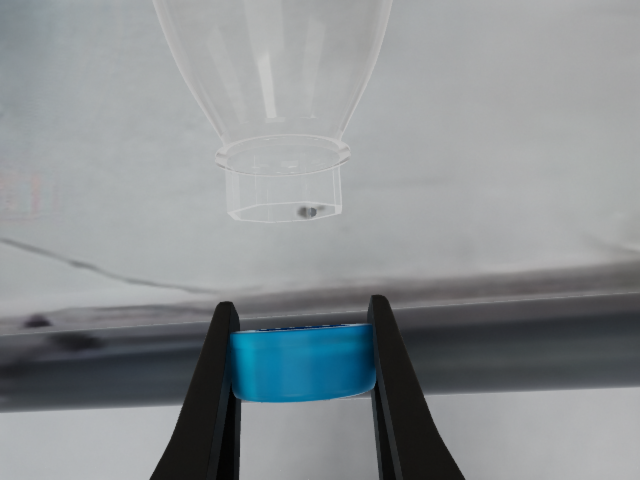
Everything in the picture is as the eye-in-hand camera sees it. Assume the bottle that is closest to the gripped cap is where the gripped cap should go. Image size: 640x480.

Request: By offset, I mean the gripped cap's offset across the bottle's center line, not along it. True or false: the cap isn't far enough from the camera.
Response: False

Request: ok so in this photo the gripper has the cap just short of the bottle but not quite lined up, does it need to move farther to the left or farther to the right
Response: farther to the left
